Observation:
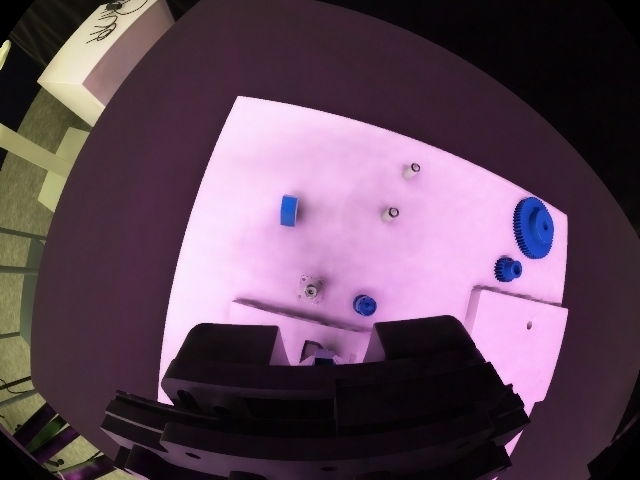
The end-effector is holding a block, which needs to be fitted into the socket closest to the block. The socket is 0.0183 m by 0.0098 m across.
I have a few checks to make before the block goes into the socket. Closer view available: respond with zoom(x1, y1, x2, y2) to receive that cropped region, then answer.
zoom(270, 310, 370, 410)
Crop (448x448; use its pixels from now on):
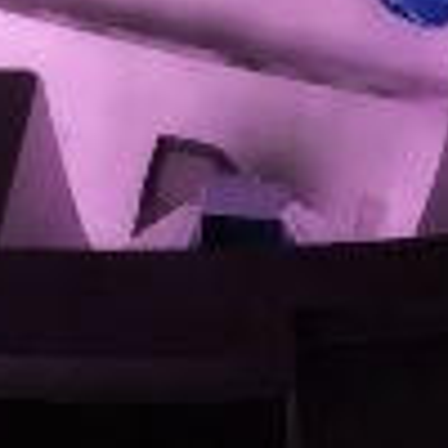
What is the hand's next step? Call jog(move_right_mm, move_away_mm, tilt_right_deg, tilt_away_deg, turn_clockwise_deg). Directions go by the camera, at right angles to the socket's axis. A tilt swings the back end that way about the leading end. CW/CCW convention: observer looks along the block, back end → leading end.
jog(-7.2, -3.2, 4, 1, 9)
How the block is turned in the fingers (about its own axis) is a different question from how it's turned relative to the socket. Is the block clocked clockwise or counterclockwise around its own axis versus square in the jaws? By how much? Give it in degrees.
clockwise, 6°
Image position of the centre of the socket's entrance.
(186, 211)
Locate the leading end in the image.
(237, 224)
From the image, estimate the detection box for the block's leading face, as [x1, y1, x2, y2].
[207, 172, 266, 273]
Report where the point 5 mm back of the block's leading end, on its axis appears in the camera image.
(238, 235)
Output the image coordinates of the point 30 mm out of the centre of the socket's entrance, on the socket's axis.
(197, 285)
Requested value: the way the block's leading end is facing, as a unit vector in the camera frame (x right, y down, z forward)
[-0.01, 0.12, 0.99]
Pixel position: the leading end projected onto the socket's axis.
(186, 214)
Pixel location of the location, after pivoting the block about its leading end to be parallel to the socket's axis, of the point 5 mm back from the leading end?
(240, 235)
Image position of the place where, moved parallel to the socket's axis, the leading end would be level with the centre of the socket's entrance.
(236, 221)
